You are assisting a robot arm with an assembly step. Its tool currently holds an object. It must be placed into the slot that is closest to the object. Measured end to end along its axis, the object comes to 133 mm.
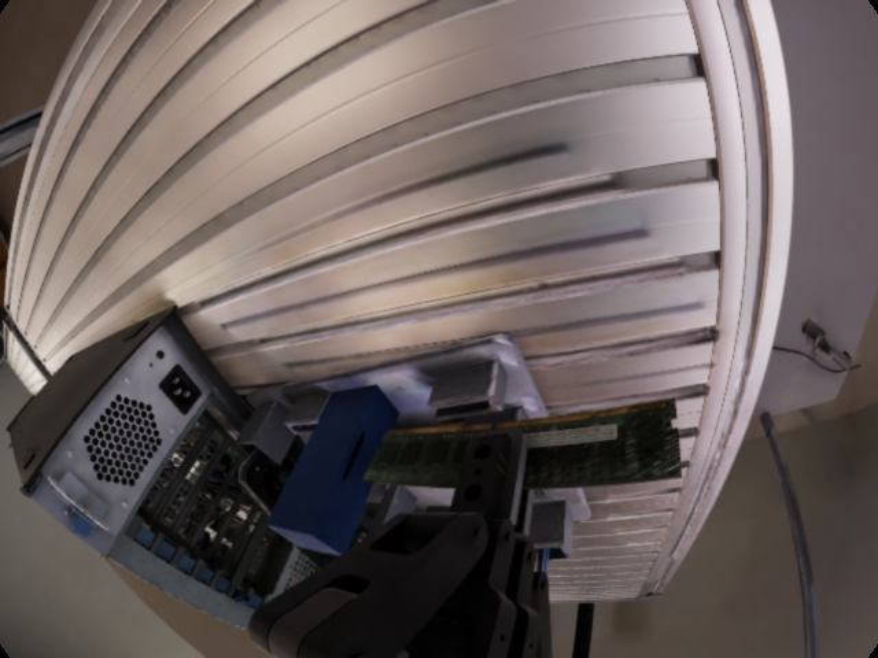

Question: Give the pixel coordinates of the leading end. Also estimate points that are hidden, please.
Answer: [375, 455]
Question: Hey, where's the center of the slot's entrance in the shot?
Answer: [354, 455]
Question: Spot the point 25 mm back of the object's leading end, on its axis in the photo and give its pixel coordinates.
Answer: [415, 455]
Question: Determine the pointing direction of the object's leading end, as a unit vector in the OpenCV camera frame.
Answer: [-0.81, 0.21, 0.55]
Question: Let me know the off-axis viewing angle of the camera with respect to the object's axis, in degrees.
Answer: 44 degrees
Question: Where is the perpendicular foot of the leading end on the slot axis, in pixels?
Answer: [375, 454]
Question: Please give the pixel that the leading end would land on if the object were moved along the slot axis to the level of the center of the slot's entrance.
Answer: [354, 456]
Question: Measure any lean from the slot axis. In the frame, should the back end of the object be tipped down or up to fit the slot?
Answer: up
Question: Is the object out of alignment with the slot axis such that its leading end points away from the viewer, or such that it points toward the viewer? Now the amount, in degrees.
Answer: away, 7 degrees
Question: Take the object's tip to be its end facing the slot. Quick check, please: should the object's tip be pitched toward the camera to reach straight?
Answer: Yes
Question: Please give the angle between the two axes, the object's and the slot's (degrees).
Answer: 8 degrees
